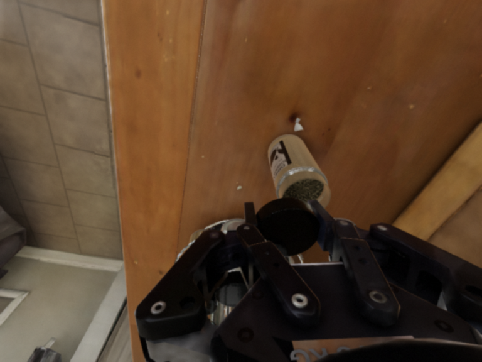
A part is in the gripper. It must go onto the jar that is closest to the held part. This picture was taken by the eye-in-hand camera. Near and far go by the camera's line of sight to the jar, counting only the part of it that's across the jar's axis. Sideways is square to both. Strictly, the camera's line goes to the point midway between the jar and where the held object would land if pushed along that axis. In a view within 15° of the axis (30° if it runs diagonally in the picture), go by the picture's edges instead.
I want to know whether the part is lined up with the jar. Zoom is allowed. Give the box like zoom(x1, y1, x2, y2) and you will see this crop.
zoom(190, 100, 340, 250)
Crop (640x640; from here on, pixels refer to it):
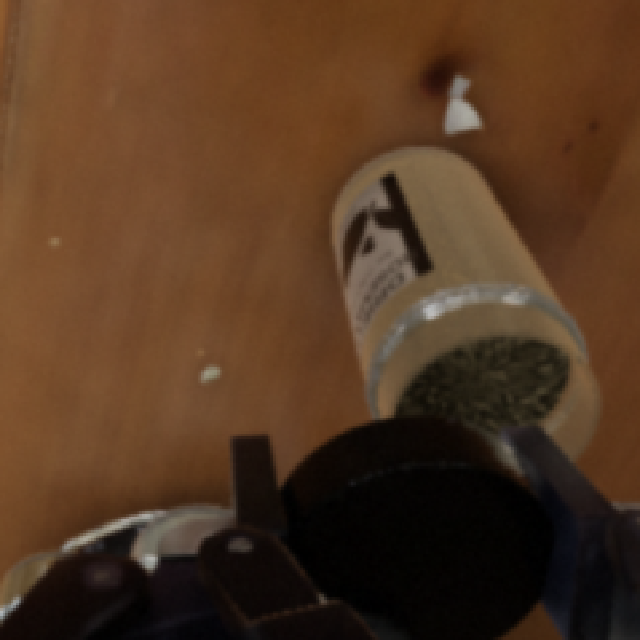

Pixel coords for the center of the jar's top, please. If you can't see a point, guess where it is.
(492, 421)

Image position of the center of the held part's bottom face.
(400, 522)

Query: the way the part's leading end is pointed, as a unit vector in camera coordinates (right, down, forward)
[-0.05, -0.51, 0.86]

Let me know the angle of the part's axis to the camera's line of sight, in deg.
44.0

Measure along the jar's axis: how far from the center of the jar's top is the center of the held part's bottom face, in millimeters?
21 mm

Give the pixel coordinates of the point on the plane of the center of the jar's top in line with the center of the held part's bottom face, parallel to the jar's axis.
(381, 443)

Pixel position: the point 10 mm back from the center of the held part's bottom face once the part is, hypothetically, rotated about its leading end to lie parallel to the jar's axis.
(410, 565)
